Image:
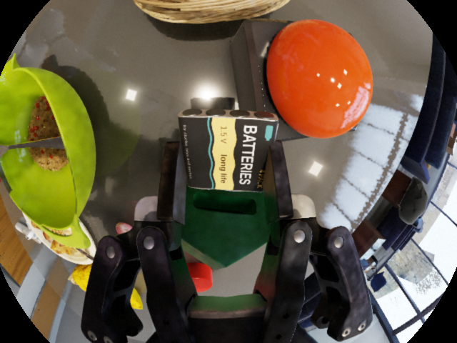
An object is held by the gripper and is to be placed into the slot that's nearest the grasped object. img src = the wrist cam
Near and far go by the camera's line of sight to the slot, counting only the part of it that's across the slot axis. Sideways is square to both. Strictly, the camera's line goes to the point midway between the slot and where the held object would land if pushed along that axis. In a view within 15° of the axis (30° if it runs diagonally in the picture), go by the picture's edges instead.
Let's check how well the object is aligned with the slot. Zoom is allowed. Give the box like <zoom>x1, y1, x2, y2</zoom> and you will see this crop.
<zoom>150, 100, 310, 260</zoom>
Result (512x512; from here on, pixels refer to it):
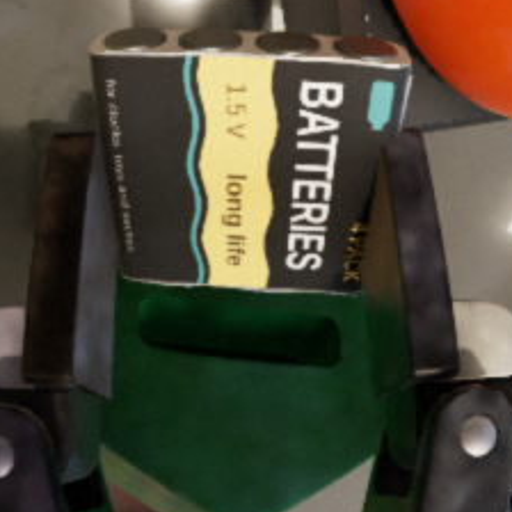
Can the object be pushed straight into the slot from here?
Not yet. Tilt the object's back end 20° right and 9° towards the camera, pivoting on its leading end. Turn it 6° counterclockwise, as seen from its back end. Move the object 6.3 mm right and 3.3 mm away from the camera. Then guide it straight in.
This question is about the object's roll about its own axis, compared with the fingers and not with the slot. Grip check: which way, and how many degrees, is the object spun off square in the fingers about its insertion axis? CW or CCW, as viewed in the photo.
CW 5°
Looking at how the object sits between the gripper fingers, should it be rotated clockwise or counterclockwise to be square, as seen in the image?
Counterclockwise
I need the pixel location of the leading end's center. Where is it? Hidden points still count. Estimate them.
(243, 271)
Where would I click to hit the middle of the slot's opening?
(243, 332)
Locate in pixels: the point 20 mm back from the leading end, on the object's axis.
(245, 177)
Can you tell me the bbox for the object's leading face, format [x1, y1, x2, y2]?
[115, 243, 370, 299]
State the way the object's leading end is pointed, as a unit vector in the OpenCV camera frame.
[-0.02, 0.79, 0.61]
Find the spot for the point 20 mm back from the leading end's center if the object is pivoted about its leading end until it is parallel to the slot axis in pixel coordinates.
(278, 204)
